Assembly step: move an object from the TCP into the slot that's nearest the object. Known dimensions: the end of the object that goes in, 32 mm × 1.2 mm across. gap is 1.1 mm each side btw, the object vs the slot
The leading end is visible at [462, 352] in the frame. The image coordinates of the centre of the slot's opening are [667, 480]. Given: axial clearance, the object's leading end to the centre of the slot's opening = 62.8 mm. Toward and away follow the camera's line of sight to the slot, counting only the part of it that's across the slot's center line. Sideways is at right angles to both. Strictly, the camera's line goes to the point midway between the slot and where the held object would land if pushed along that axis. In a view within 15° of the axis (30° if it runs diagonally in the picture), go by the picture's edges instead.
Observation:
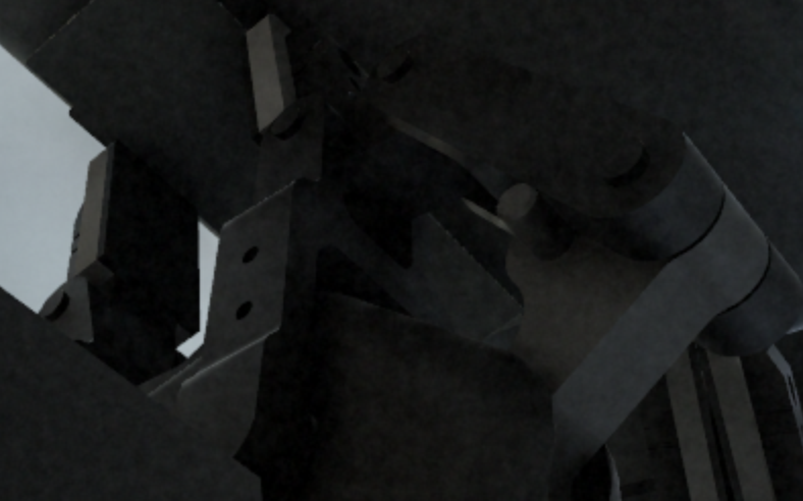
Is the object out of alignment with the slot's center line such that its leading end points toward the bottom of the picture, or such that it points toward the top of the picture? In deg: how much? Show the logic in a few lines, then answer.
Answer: Leading end at [462, 352]
50 mm back along its center line: [309, 209]
If it were straight, that would be at [311, 206]
The difference has a component of 3.1 px toward the bottom of the picture
At about 5.21 px/mm, that's 3.1 / 5.21 = 0.6 mm
Its back end leans asin(0.6 / 50) = 1° that way, so its leading end points toward the top of the picture
Final answer: Up, 1°
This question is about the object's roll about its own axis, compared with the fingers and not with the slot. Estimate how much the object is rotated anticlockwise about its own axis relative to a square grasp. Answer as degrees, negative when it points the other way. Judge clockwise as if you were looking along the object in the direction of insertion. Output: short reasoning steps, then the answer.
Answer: Across its leading end, its midline runs from [403, 394] to [524, 309]
Square in the fingers, that would run from [403, 392] to [524, 311]
So it's rolled about 2° anticlockwise
Final answer: +2
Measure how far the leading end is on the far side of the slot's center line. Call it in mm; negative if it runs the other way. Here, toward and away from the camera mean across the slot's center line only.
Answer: +5.3
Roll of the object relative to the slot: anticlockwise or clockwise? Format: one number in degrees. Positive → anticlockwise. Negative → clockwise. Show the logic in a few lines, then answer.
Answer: Across its leading end, its midline runs from [403, 394] to [524, 309]
Matched to the slot, that would run from [402, 374] to [527, 329]
So it's rolled about 20° anticlockwise
Final answer: +20
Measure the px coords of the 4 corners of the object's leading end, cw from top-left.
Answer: [402, 392], [523, 307], [524, 311], [403, 396]
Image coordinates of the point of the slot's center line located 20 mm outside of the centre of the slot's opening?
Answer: [622, 434]
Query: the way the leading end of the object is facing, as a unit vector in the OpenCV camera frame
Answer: [0.65, 0.62, 0.44]
